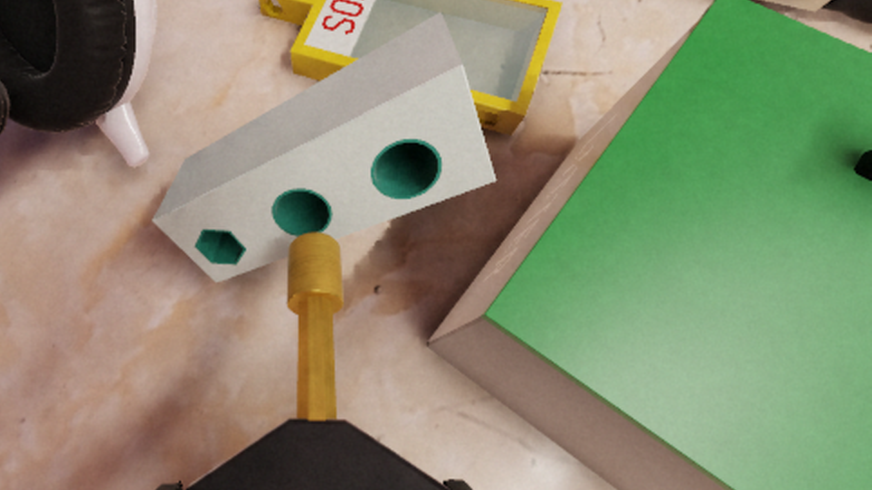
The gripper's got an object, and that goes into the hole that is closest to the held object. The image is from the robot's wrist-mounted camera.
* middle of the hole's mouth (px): (301, 214)
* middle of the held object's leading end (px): (314, 245)
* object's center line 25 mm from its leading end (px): (315, 314)
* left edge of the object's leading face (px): (289, 244)
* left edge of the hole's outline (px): (274, 210)
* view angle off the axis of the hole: 39 deg
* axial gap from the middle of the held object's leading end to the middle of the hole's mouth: 14 mm
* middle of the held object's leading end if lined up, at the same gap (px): (297, 241)
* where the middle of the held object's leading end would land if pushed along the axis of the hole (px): (317, 218)

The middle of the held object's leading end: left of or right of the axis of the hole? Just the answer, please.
right

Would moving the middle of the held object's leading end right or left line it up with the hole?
left

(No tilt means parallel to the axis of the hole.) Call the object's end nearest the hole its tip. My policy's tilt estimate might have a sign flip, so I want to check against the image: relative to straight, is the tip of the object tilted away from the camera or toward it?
The tip is tilted toward the camera.

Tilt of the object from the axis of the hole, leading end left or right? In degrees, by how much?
6 deg left
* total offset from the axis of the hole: 6 mm
